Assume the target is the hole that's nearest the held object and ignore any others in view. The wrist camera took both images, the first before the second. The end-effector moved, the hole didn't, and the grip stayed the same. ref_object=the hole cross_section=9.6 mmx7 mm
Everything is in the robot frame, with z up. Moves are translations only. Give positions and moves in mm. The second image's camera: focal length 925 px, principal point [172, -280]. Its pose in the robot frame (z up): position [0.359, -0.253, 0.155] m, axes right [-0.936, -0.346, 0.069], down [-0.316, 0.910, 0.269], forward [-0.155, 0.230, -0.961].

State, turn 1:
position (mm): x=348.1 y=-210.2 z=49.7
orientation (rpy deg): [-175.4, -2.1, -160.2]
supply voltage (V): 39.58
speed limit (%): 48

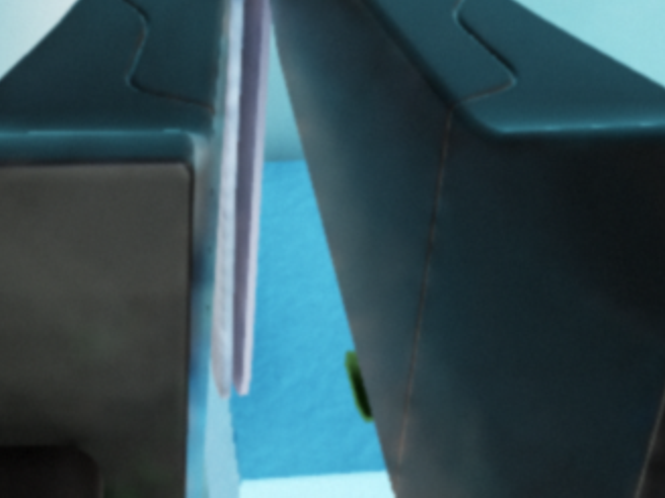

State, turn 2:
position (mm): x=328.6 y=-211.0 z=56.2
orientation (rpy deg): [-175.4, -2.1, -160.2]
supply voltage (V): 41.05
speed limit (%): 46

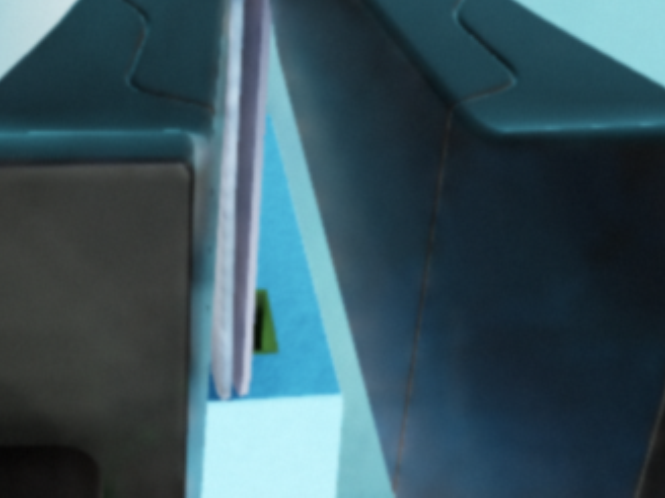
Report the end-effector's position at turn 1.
x=348.1 y=-210.2 z=49.7
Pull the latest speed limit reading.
46%
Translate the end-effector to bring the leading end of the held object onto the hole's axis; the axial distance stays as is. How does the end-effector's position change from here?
x=-3.8 y=-1.4 z=-9.4
